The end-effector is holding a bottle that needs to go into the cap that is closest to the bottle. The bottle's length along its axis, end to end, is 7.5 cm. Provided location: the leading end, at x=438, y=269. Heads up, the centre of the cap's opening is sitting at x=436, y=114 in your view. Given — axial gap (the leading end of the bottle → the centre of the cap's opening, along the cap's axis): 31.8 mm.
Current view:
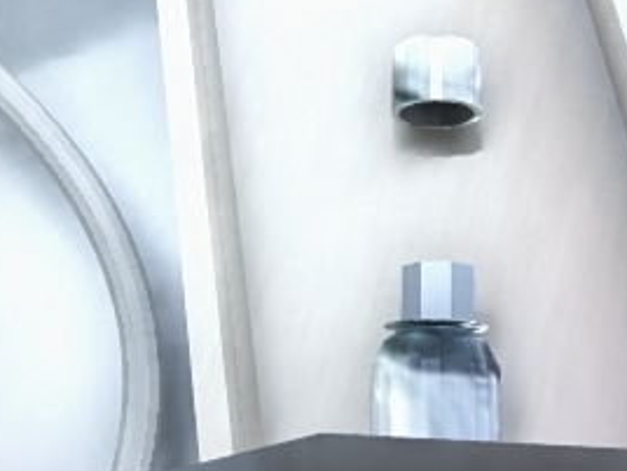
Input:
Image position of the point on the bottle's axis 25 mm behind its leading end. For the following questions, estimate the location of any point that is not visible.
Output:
x=439, y=420
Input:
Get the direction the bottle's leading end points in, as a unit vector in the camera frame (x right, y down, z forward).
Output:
[0.02, -0.92, 0.38]
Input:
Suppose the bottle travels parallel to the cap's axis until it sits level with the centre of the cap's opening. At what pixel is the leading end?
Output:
x=437, y=98
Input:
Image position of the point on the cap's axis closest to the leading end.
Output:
x=437, y=278
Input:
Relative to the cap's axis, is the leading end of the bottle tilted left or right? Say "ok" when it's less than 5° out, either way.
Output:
ok
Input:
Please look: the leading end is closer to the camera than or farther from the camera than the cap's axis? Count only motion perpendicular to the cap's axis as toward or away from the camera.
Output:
closer
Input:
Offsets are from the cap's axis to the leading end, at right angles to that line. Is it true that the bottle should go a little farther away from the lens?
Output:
Yes
